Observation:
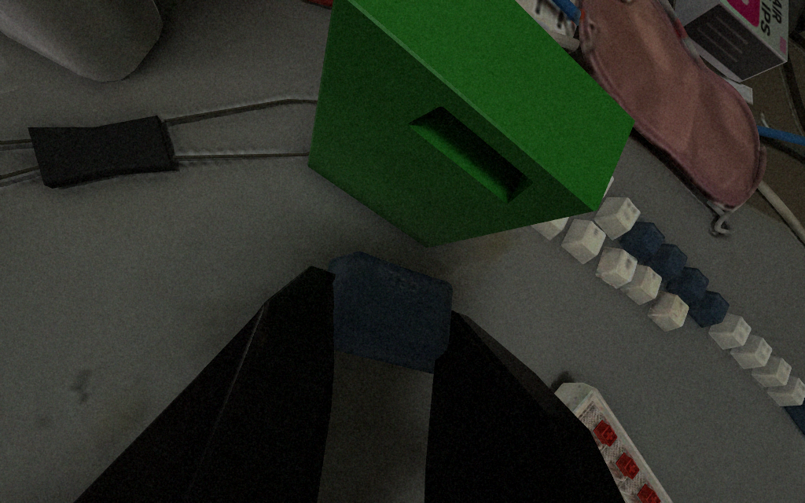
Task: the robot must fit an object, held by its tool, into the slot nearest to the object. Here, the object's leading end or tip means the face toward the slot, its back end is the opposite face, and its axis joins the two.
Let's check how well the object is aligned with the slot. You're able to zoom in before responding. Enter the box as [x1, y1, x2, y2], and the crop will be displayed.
[240, 10, 700, 470]
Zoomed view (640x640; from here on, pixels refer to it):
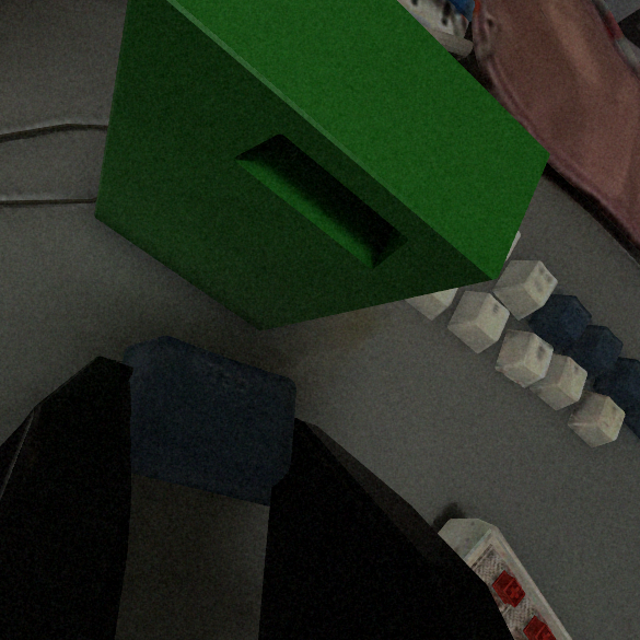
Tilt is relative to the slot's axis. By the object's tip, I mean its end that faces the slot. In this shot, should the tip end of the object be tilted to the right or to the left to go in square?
It should be tilted to the right.
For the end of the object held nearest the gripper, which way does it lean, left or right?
right
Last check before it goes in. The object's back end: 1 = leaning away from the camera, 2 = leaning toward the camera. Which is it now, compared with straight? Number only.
2
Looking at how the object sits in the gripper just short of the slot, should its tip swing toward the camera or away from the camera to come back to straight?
Its tip should swing 15° toward the camera.
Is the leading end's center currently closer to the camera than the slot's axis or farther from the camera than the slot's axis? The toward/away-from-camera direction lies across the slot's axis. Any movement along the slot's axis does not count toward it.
Farther
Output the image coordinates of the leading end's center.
(221, 362)
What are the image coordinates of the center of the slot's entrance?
(325, 204)
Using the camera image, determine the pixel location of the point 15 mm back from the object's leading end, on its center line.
(203, 460)
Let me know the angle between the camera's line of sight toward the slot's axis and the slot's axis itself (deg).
56°
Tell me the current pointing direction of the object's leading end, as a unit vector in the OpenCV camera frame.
[0.16, -0.87, 0.47]
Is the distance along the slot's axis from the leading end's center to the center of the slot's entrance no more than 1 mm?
No
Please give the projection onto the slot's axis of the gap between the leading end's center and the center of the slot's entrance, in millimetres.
28.7 mm
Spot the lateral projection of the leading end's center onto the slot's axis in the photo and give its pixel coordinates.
(235, 361)
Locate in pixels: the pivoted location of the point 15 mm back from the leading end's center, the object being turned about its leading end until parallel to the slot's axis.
(170, 450)
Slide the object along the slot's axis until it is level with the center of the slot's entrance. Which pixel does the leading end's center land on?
(304, 218)
